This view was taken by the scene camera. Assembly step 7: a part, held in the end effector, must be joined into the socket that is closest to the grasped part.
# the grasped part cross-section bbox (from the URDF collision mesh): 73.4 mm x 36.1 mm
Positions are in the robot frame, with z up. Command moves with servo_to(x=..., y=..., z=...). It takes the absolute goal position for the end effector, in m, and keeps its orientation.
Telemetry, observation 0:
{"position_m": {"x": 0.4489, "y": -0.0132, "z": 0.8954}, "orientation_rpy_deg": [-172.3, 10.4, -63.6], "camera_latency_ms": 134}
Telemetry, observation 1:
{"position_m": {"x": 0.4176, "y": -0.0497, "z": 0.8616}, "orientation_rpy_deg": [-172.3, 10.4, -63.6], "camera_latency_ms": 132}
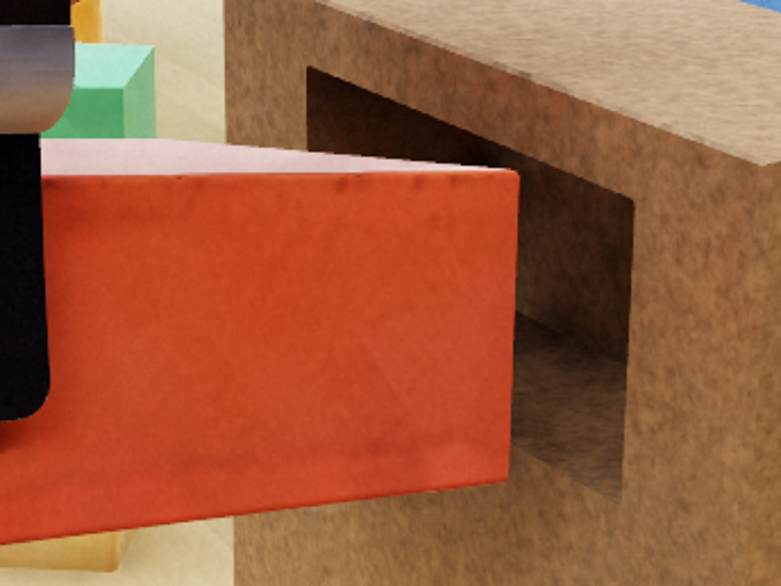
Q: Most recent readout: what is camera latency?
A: 132 ms
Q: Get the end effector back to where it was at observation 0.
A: servo_to(x=0.4489, y=-0.0132, z=0.8954)
